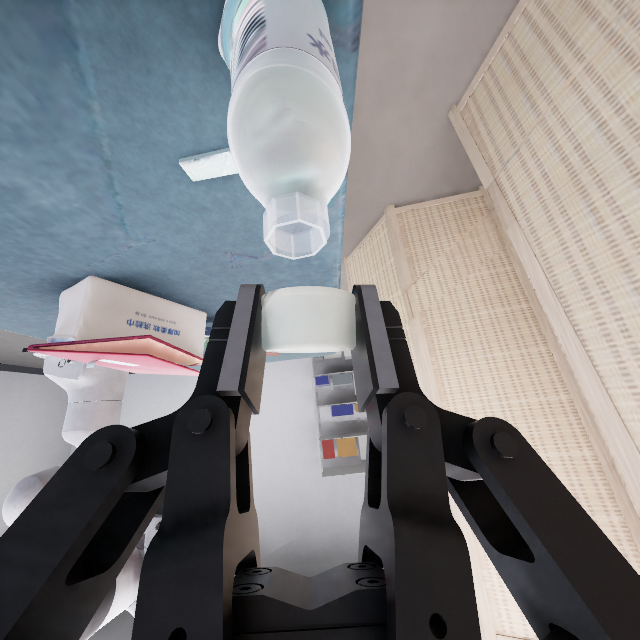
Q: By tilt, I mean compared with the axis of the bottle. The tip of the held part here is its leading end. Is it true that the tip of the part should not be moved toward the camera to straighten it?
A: Yes
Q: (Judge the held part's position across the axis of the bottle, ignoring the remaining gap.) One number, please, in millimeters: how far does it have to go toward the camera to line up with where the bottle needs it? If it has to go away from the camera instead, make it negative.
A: -9.1 mm
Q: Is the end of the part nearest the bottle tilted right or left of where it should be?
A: right
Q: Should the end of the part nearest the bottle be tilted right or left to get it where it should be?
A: left
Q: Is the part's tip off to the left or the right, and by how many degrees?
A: The right, 4°
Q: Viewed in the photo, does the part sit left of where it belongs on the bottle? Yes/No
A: No
